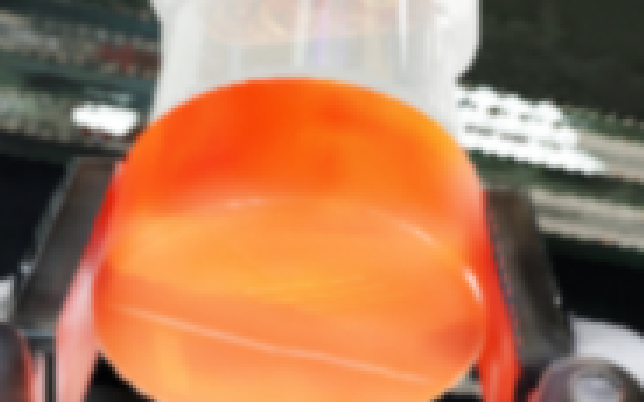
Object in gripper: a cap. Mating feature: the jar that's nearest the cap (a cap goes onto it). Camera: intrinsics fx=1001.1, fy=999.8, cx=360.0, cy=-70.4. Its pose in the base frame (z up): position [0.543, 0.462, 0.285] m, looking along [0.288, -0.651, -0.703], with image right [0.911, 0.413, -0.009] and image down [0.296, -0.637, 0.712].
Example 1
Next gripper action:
Swing the cap's back end 10° farther from the camera, pivoting on its leading end. Then guide it straight on.

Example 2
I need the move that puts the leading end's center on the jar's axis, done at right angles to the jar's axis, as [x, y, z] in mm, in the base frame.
[0.2, 0.2, 0.0]

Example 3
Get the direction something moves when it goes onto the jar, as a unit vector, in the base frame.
[0.00, 0.00, -1.00]

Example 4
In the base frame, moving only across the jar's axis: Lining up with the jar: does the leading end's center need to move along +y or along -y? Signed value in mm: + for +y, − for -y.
0
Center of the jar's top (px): (304, 161)
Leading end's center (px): (300, 205)
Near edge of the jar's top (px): (309, 65)
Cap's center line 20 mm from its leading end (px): (291, 321)
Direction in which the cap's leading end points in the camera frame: [0.01, -0.58, 0.82]
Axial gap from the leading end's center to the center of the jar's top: 8 mm
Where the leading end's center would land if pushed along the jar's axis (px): (302, 161)
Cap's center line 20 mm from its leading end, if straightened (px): (293, 333)
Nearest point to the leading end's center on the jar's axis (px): (301, 205)
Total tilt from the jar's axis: 10°
